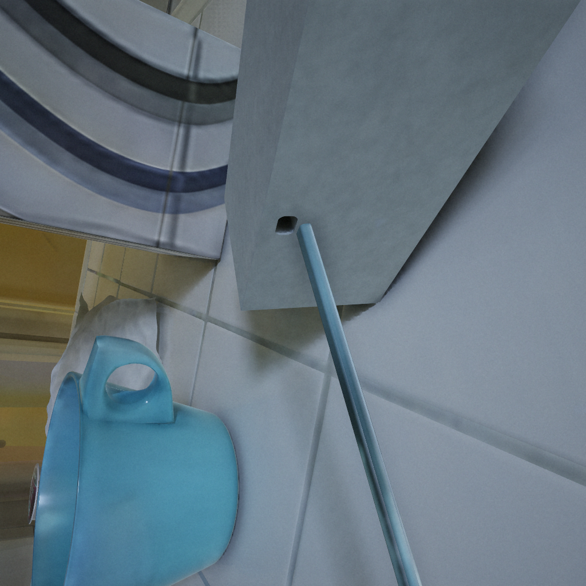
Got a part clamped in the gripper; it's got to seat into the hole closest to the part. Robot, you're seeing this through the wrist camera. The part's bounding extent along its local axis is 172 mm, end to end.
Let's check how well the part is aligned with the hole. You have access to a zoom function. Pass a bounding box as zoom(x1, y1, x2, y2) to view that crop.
zoom(150, 170, 390, 410)
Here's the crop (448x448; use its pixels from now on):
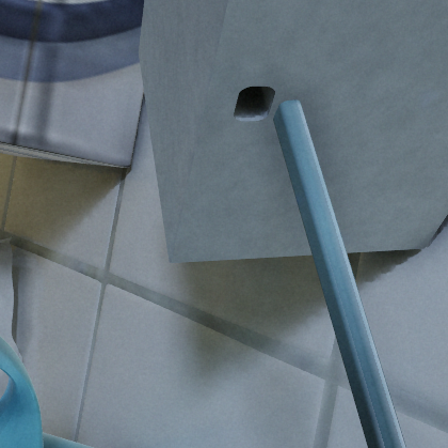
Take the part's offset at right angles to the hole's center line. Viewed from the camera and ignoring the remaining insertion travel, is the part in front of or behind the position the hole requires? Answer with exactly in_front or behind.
in_front
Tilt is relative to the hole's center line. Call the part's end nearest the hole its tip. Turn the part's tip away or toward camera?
away
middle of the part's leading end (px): (286, 111)
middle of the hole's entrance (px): (254, 104)
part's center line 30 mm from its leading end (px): (363, 368)
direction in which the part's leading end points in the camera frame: [-0.24, -0.89, 0.38]
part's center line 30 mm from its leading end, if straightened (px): (349, 357)
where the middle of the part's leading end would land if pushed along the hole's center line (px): (278, 79)
